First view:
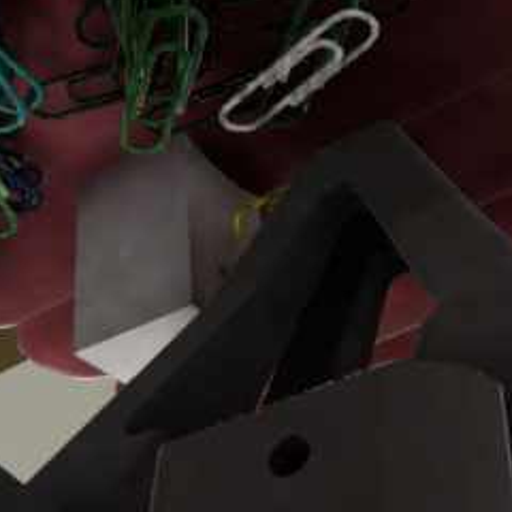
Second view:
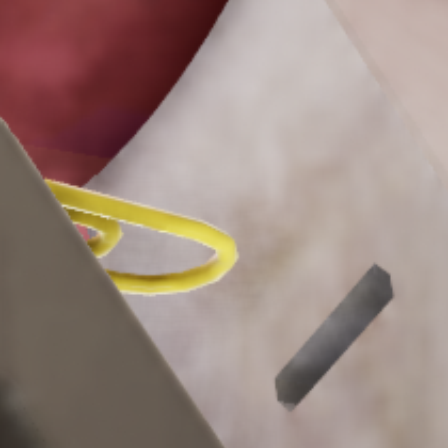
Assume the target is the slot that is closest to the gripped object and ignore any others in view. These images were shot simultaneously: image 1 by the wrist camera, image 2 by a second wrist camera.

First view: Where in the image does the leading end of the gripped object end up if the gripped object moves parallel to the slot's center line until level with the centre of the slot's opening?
[224, 241]
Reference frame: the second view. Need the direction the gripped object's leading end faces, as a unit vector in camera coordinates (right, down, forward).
[0.86, 0.27, 0.43]
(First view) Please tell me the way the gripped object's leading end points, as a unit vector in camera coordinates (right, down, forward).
[-0.84, 0.41, 0.35]
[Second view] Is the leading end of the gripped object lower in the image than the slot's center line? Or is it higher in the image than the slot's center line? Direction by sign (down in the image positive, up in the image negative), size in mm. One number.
-2.0
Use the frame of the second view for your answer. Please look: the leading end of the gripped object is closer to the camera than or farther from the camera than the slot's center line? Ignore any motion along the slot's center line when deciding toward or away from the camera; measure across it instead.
Farther
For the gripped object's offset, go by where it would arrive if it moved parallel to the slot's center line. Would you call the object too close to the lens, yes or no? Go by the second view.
No
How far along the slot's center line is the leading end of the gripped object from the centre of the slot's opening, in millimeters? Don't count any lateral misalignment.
2.2 mm
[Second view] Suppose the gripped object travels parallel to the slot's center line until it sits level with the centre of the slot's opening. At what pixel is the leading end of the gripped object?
[255, 280]
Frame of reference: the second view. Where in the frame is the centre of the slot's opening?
[332, 339]
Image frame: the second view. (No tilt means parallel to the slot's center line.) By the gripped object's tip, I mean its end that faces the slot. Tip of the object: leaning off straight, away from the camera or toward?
Toward
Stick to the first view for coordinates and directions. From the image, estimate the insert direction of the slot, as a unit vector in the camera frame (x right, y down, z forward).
[-0.85, 0.38, 0.36]
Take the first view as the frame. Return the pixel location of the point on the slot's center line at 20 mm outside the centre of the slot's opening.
[348, 234]
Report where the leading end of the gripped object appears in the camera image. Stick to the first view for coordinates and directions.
[235, 236]
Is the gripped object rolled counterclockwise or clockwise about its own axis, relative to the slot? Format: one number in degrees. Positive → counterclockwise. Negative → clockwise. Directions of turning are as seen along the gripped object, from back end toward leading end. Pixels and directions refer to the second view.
-22.7
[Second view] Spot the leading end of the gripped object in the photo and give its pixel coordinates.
[221, 273]
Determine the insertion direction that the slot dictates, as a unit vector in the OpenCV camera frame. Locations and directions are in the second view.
[0.85, 0.26, 0.46]
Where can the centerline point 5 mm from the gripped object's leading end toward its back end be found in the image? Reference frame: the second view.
[142, 253]
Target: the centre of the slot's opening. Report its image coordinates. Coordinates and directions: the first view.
[235, 281]
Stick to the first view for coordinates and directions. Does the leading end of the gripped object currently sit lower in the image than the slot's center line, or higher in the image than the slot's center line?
Higher
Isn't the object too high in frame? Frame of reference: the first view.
Yes
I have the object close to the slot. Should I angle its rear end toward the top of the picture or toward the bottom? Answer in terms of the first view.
Bottom
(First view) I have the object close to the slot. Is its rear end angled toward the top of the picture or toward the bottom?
Top
